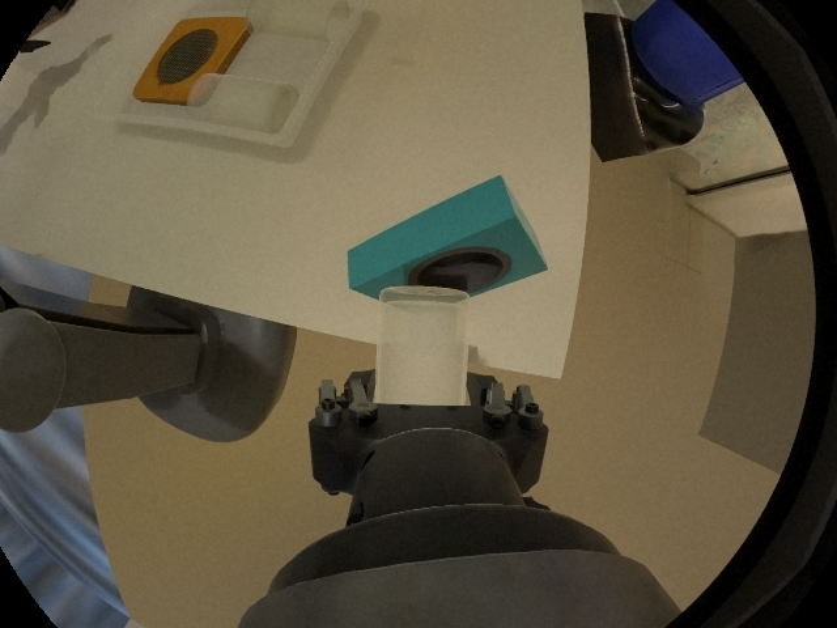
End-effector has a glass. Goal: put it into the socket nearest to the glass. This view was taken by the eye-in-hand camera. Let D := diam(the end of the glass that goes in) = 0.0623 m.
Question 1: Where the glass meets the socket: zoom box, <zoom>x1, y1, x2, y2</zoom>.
<zoom>280, 230, 570, 520</zoom>
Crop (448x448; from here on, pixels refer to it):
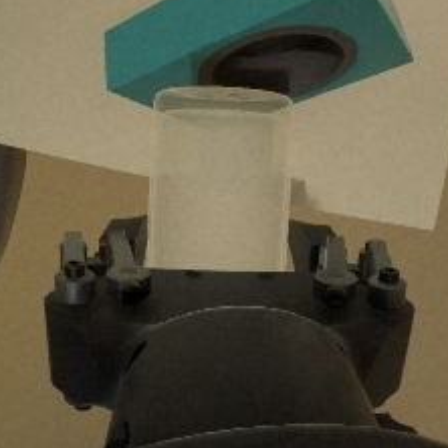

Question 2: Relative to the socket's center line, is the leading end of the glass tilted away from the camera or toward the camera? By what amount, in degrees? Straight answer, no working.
toward, 17°

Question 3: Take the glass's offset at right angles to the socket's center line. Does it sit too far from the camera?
No.

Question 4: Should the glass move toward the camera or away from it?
away

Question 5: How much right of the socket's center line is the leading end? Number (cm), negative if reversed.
-2.64

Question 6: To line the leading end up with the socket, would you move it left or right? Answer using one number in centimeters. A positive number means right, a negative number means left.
2.64

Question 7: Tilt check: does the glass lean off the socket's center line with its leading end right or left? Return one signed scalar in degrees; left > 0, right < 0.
-13

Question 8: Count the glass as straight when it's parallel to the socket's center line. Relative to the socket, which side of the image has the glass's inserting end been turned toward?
Right

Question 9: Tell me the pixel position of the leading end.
(224, 94)

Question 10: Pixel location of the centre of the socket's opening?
(278, 69)

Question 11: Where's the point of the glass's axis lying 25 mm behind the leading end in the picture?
(221, 150)

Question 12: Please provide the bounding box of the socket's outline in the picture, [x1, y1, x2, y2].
[211, 33, 343, 97]

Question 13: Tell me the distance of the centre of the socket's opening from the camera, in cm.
23.8 cm

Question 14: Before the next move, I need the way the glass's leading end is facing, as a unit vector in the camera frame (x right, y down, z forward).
[0.05, -1.00, 0.04]

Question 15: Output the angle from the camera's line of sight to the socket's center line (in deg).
64°

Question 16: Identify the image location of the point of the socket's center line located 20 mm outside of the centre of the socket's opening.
(286, 108)

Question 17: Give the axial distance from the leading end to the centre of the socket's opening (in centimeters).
1.04 cm

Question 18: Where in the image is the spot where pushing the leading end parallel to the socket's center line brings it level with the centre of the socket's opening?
(221, 73)
